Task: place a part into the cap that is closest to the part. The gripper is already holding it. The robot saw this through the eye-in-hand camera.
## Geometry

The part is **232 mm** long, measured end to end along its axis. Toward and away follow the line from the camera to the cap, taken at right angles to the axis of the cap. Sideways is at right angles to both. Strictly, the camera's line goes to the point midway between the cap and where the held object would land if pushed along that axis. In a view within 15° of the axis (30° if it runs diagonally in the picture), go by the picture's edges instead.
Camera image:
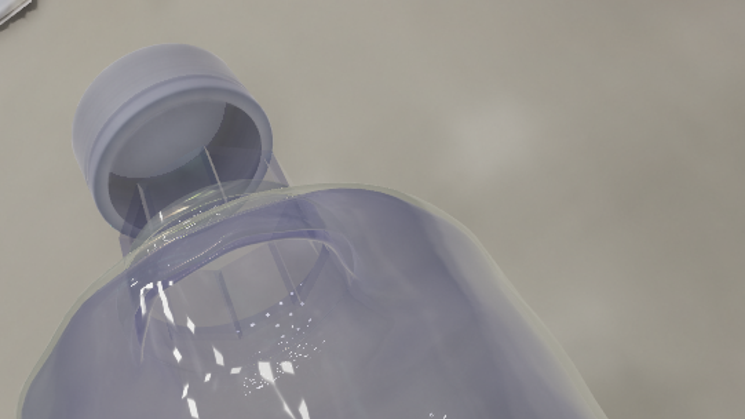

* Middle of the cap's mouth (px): (187, 168)
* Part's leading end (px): (210, 215)
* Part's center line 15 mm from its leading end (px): (241, 301)
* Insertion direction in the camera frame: [-0.38, -0.52, 0.77]
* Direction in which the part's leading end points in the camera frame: [-0.24, -0.58, 0.78]
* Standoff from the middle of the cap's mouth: 17.5 mm
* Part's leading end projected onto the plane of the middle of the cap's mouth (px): (166, 141)
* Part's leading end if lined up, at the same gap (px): (232, 242)
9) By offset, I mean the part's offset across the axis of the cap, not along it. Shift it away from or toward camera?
Away
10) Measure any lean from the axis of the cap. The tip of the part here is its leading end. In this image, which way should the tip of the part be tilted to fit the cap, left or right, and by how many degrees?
Left, 9 degrees
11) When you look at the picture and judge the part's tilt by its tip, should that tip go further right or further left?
The tip should go further left.
